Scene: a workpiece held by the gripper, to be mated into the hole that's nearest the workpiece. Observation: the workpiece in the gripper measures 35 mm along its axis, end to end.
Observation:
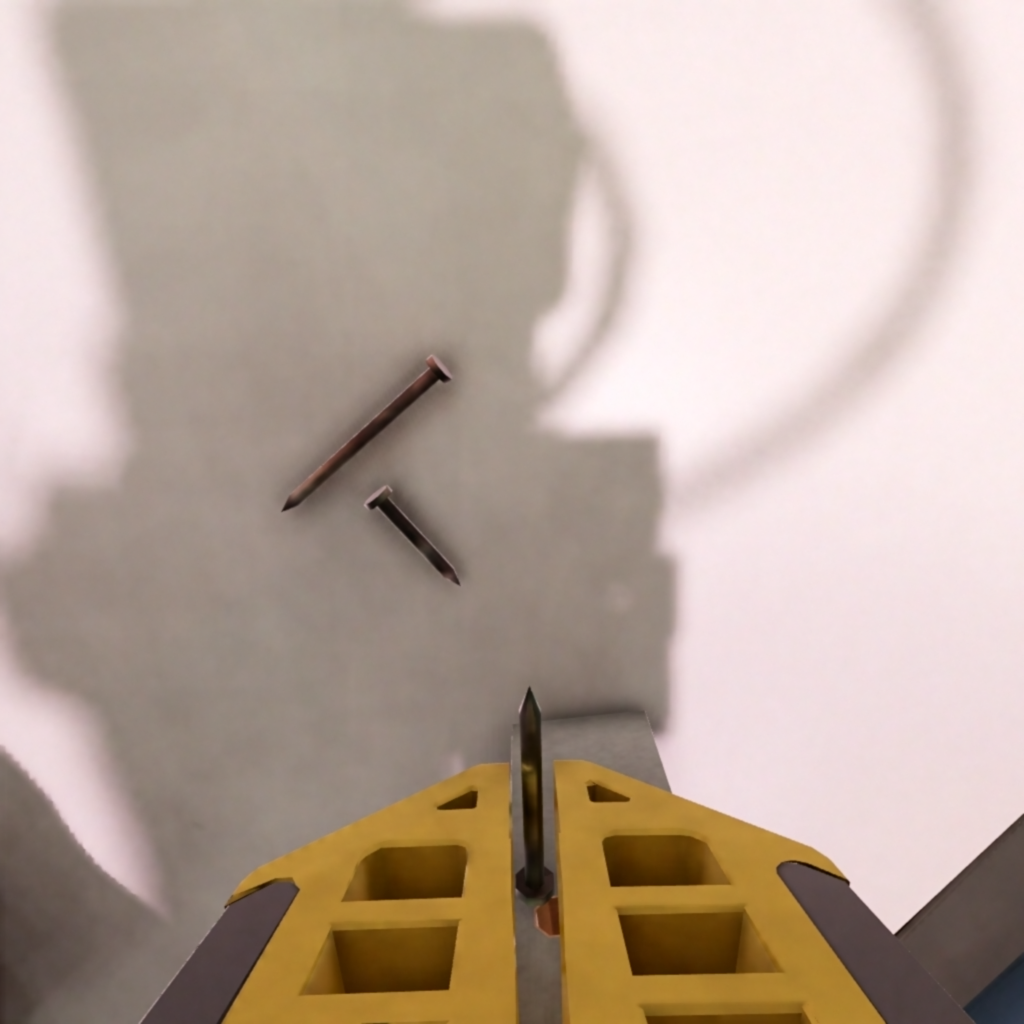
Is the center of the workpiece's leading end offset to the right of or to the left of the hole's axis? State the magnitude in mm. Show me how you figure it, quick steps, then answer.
Leading end at (534, 888), hole at (557, 915)
Gap along the axis ≈ 7.3 mm
Pushed straight in, it lands at (540, 927)
Its miss has a component of 18.4 px to the left
Scale that way ≈ 6.71 px/mm
Offset = 18.4 / 6.71 = 2.7 mm
Final answer: 2.7 mm left
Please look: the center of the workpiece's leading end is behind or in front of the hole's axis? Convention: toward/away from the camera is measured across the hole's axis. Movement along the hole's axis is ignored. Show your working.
Leading end at (534, 888), hole at (557, 915)
Gap along the axis ≈ 7.3 mm
Pushed straight in, it lands at (540, 927)
Its miss has a component of 8.9 px toward the viewer
Scale that way ≈ 5.9 px/mm
Offset = 8.9 / 5.9 = 1.5 mm
Final answer: In front
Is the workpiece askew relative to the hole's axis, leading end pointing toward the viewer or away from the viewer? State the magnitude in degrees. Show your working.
If it were straight, the workpiece would be seen about 44° from end-on
It's seen about 39° from end-on
Its rear end leans 44 - 39 = 5° toward the viewer, so its leading end points away from the viewer
Final answer: 5° away
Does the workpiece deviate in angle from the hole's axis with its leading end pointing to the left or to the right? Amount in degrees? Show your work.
Leading end at (534, 888)
30 mm back along its center line: (530, 717)
If it were straight, that would be at (508, 708)
The difference has a component of 19.7 px to the right
At about 7.67 px/mm, that's 19.7 / 7.67 = 2.6 mm
Its rear end leans asin(2.6 / 30) = 5° that way, so its leading end points to the left
Final answer: 5° left
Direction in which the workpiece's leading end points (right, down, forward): [0.03, 0.94, 0.35]
